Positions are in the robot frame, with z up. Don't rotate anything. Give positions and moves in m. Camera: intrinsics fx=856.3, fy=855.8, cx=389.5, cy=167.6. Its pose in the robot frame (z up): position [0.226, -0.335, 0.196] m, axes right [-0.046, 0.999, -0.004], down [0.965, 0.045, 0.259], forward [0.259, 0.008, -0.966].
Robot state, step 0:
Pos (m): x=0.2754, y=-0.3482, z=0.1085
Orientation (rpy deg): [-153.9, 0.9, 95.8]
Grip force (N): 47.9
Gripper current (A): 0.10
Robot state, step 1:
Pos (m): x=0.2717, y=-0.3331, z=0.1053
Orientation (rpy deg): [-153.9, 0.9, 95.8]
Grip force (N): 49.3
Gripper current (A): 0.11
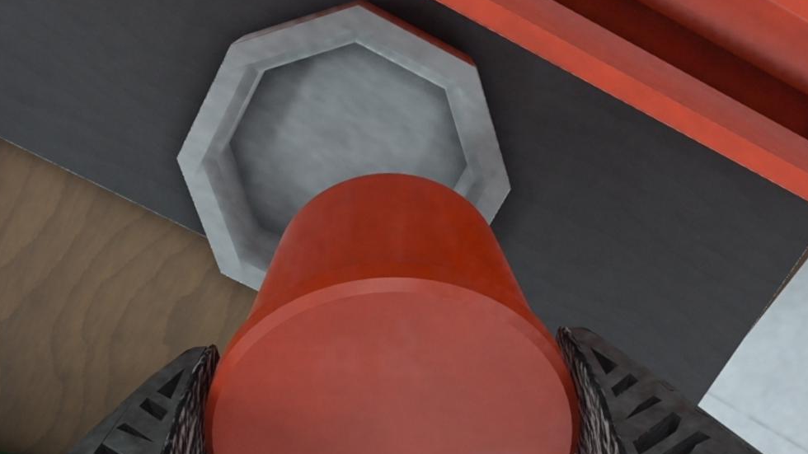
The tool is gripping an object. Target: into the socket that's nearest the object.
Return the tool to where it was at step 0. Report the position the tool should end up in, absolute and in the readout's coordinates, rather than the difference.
x=0.2754, y=-0.3482, z=0.1085
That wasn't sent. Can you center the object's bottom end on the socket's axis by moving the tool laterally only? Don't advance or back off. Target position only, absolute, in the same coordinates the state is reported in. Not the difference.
x=0.2655, y=-0.3414, z=0.1053
